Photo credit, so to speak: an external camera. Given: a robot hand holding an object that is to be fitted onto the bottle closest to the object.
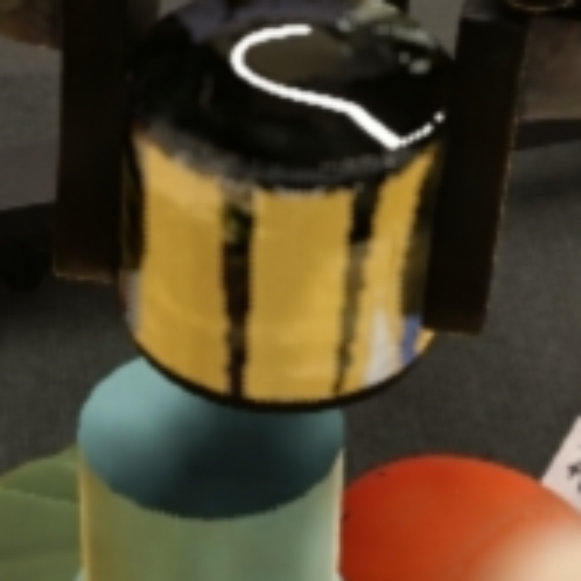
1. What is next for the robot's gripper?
Shift the object 7.6 mm to the left and 4.6 mm nearer to the camera. Then push it straight on.
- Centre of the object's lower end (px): (279, 312)
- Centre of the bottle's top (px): (211, 427)
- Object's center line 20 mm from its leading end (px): (285, 173)
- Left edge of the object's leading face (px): (124, 308)
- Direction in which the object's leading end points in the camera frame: [-0.02, 0.70, 0.71]
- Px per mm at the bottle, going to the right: 8.3
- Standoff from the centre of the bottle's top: 14.2 mm
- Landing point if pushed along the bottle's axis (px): (275, 403)
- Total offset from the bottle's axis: 8.9 mm
